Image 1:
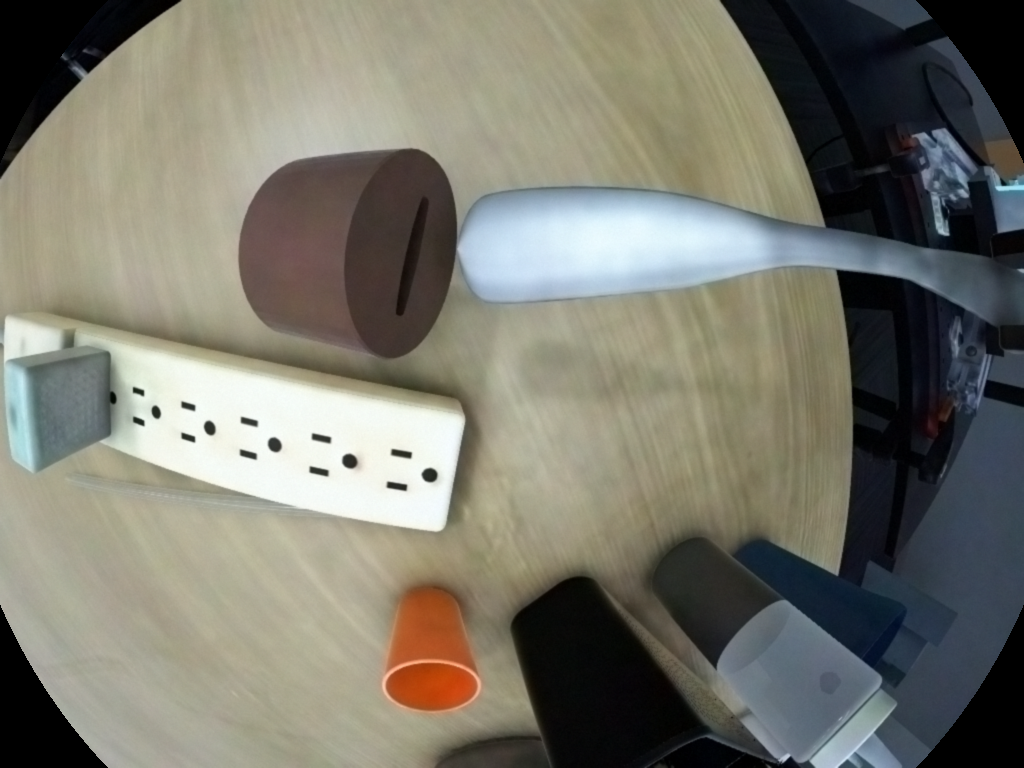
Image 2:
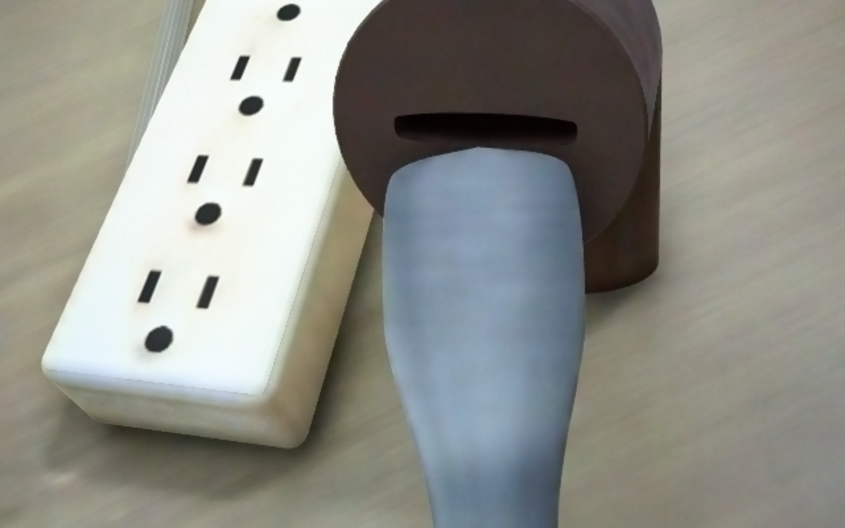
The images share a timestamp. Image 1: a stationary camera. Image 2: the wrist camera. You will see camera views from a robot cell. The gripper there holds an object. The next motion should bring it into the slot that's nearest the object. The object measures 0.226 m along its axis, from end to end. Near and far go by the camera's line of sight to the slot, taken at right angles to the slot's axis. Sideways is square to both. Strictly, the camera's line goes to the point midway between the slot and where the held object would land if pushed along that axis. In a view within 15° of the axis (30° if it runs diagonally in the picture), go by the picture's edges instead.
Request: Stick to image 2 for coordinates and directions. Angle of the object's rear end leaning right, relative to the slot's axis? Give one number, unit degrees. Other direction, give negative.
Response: 12
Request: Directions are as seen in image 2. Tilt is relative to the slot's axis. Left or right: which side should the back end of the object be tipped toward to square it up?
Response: Left
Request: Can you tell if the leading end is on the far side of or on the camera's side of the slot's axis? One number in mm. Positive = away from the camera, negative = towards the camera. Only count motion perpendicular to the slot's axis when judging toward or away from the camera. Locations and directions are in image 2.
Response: -2.6
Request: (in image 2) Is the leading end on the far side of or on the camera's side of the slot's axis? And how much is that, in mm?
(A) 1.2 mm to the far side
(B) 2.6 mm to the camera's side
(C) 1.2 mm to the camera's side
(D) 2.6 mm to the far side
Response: B
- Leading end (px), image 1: (458, 249)
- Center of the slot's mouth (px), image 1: (412, 255)
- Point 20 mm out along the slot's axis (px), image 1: (503, 267)
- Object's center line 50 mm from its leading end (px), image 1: (721, 245)
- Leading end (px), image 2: (480, 152)
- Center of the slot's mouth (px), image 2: (483, 131)
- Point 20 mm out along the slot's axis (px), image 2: (449, 198)
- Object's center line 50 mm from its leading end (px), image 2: (483, 417)
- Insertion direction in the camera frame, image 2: [0.26, -0.52, 0.81]
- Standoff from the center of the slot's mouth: 11.0 mm
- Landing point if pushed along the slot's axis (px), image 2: (496, 118)
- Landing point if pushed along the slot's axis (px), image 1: (410, 244)
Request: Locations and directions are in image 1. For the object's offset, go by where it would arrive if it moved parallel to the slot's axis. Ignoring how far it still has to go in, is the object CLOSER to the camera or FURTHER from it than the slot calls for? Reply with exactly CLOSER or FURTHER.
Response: CLOSER
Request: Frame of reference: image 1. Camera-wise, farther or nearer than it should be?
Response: Nearer
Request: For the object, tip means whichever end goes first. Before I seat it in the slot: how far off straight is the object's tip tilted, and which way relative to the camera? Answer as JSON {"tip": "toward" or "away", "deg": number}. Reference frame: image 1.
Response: {"tip": "toward", "deg": 4}
